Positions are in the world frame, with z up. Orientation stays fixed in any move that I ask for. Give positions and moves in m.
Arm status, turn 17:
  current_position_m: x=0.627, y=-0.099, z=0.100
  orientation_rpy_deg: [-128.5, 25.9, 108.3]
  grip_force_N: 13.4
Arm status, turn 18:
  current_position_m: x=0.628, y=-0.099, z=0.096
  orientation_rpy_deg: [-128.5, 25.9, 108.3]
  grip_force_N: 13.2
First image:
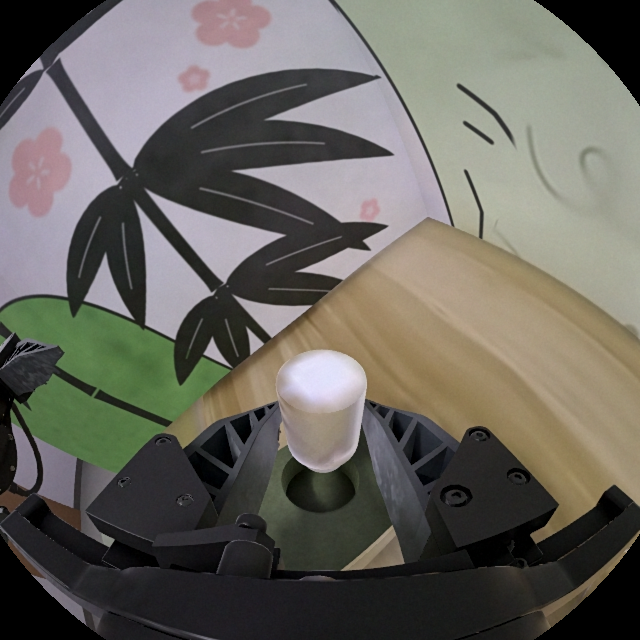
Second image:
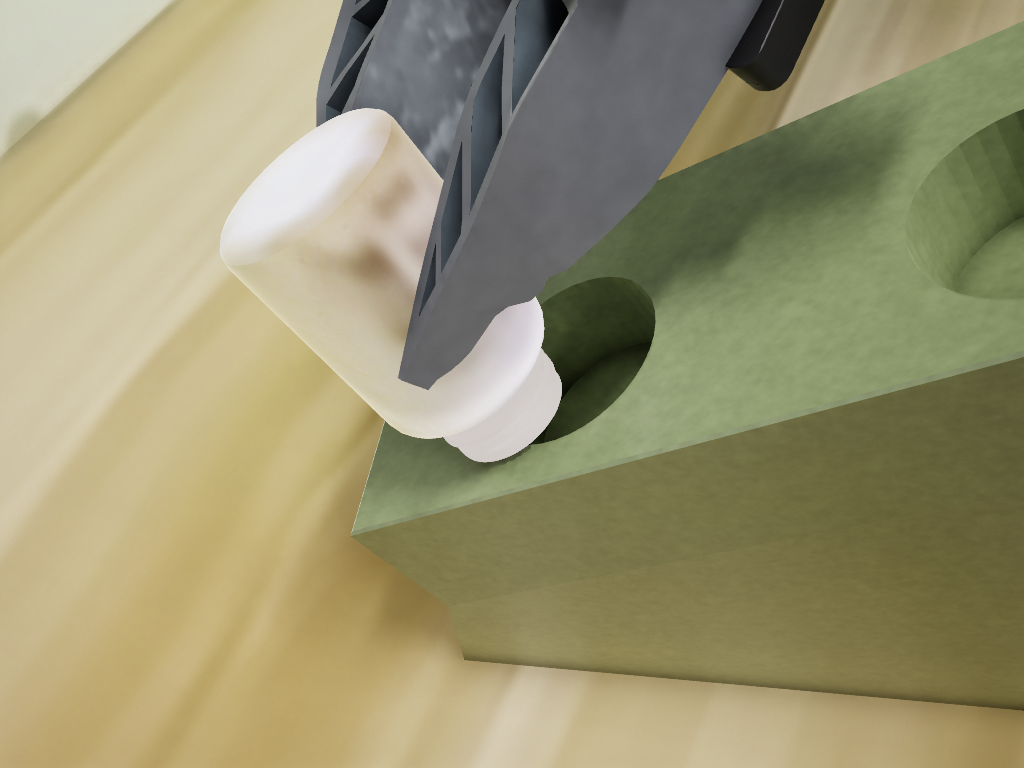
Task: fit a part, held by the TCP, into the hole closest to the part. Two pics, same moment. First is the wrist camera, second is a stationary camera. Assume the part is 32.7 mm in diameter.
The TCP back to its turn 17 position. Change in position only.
x=-0.001, y=0.000, z=0.004
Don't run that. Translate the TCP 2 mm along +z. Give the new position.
x=0.628, y=-0.099, z=0.098
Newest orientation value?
[-128.5, 25.9, 108.3]
